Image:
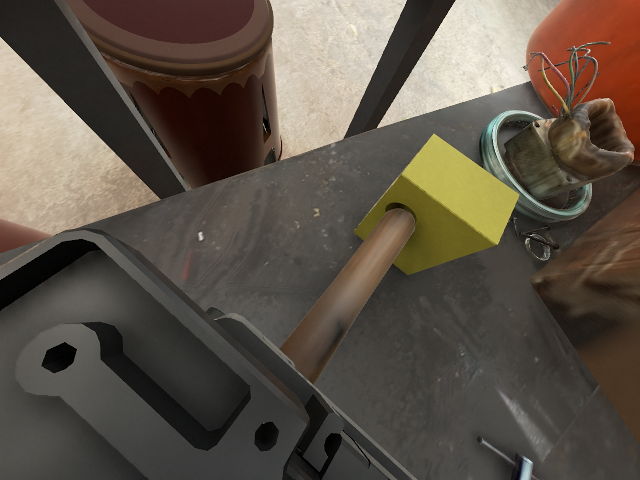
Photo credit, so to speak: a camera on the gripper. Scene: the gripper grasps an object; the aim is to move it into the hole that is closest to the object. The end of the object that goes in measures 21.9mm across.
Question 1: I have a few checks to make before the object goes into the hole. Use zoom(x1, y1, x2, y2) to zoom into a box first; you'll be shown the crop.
zoom(320, 170, 450, 300)
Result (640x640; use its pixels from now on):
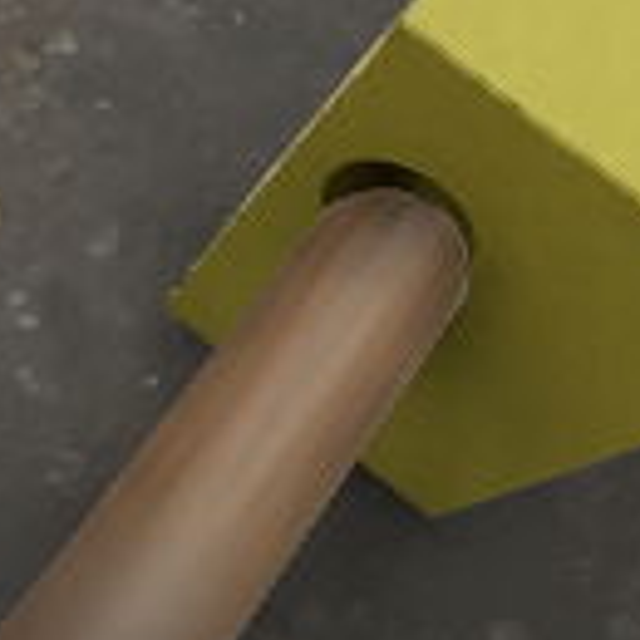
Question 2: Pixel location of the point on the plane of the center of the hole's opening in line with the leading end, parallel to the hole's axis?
[409, 231]
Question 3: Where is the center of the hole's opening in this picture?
[395, 223]
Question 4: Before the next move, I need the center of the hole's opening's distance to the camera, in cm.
16.2 cm
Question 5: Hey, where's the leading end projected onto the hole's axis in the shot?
[391, 228]
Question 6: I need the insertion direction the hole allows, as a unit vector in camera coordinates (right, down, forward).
[0.61, -0.71, 0.36]
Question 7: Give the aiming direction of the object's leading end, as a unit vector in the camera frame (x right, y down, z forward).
[0.61, -0.66, 0.44]
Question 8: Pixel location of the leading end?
[404, 237]
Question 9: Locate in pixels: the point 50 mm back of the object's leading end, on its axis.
[217, 496]
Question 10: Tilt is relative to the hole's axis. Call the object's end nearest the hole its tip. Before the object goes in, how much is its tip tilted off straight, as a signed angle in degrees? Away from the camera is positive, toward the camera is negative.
+5°
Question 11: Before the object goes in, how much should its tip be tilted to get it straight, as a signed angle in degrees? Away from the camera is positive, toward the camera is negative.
-5°
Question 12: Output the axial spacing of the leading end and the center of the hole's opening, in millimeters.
1.2 mm
